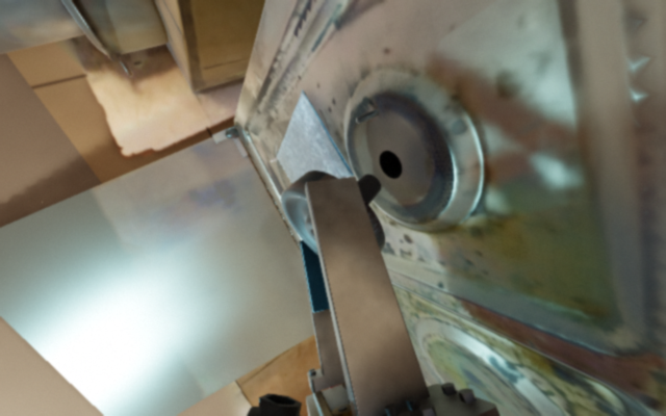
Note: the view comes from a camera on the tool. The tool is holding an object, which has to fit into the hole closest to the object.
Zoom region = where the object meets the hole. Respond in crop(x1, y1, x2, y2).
crop(310, 130, 420, 240)
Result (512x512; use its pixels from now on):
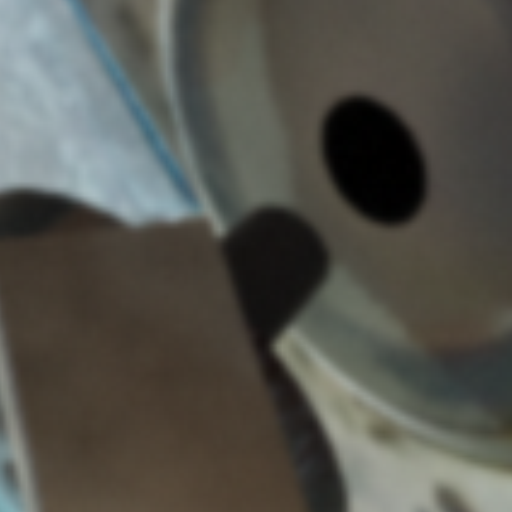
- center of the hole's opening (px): [372, 162]
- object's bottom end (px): [289, 244]
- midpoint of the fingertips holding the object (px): [50, 416]
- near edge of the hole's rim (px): [414, 135]
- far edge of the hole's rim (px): [334, 185]
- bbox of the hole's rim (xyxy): [321, 95, 427, 224]
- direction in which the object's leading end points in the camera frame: [0.64, -0.62, 0.45]
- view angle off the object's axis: 52°
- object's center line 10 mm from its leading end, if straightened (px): [238, 276]
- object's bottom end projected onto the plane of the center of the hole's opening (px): [394, 181]
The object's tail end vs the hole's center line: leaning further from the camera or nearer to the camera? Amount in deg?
nearer, 5°
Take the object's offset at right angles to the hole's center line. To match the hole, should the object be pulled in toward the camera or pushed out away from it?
Pushed out
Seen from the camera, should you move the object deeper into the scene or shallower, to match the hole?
Deeper
